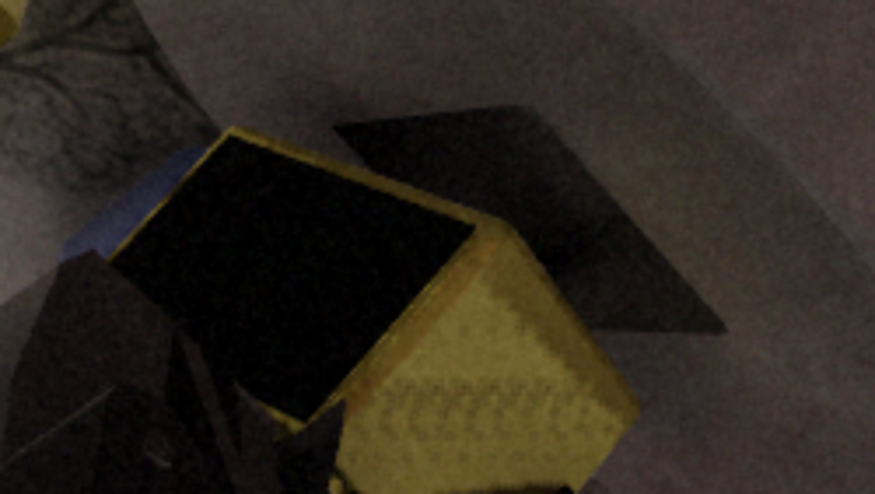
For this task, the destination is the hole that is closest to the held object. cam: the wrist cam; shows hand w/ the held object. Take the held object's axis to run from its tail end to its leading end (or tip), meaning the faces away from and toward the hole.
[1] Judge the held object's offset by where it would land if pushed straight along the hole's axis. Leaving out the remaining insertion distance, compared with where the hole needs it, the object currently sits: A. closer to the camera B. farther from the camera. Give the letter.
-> B
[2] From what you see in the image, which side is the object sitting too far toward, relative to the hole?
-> The left
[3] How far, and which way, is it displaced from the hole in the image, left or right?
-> 2.8 mm left
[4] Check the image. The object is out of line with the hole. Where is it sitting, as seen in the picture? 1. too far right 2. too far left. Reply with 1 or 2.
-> 2
